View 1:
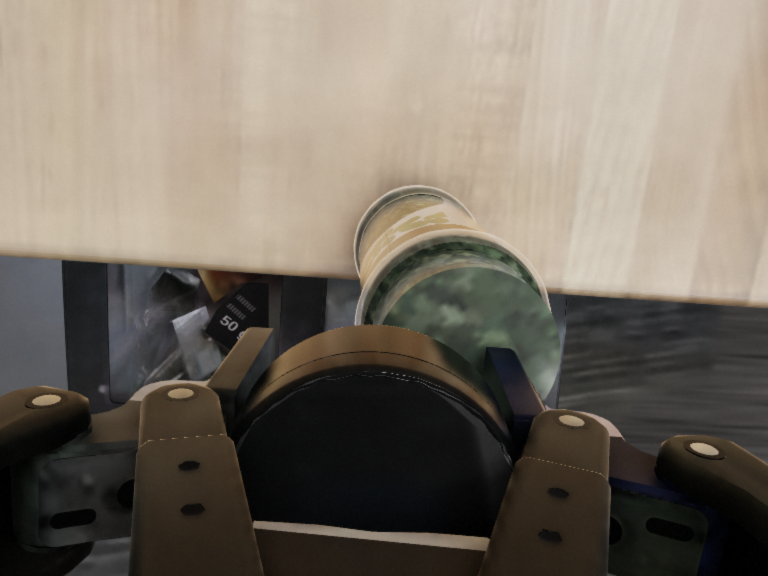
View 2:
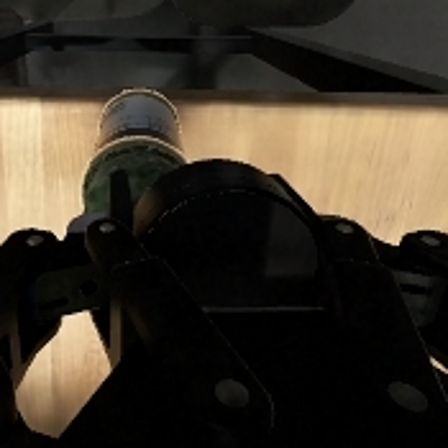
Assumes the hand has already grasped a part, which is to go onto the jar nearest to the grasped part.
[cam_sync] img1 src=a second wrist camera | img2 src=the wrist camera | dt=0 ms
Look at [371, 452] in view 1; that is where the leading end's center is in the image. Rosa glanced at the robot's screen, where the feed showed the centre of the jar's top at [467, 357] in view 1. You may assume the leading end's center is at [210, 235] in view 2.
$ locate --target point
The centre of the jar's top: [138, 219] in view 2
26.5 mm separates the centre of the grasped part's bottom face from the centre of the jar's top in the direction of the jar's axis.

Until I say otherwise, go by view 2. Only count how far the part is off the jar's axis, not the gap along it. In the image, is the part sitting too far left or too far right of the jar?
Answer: Right
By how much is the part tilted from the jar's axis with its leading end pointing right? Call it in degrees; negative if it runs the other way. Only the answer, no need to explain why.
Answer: -3
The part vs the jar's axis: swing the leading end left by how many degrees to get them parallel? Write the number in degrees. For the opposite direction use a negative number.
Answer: -3
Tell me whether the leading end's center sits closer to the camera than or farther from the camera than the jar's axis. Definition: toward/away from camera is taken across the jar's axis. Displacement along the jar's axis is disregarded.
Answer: Closer
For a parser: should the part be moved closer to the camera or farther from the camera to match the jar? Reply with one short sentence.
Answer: It should be moved farther from the camera.
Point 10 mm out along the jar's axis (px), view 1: [476, 375]
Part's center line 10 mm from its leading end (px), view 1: [370, 481]
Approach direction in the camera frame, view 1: [-0.05, -0.26, 0.96]
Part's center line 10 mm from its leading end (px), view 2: [218, 254]
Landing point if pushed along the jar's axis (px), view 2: [199, 197]
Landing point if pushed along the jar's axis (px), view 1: [368, 392]
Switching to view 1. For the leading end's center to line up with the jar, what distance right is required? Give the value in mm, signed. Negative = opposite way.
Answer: 23.3
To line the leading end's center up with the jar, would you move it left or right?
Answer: Right
